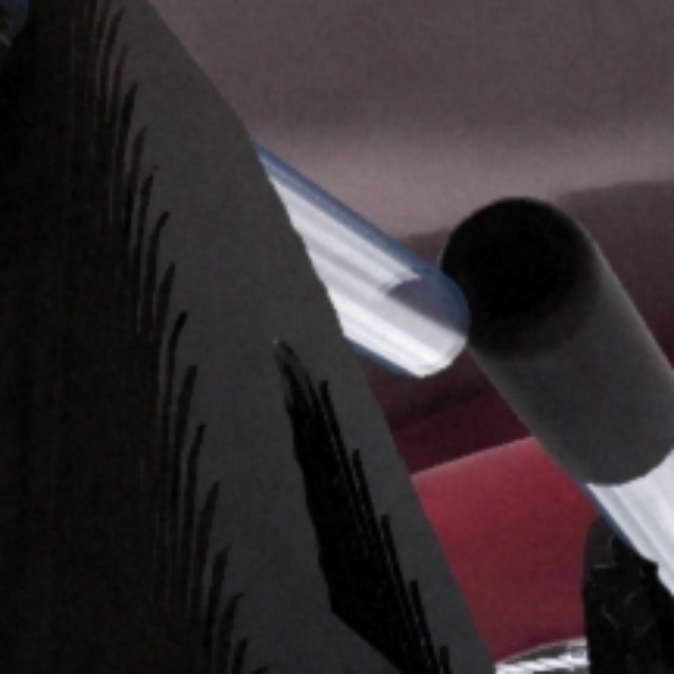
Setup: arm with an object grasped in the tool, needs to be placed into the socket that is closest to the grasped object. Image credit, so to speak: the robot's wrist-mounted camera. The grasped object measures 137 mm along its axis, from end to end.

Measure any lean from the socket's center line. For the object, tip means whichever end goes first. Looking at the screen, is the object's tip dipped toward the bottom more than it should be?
No

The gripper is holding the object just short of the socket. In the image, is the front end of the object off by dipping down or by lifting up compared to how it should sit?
up

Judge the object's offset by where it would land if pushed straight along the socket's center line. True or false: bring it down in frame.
False

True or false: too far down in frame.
True

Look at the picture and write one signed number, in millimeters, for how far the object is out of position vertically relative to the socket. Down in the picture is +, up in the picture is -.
+7.7 mm

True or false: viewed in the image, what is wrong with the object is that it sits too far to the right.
False

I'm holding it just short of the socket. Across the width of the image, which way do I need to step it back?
To the right.

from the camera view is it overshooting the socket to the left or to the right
to the left
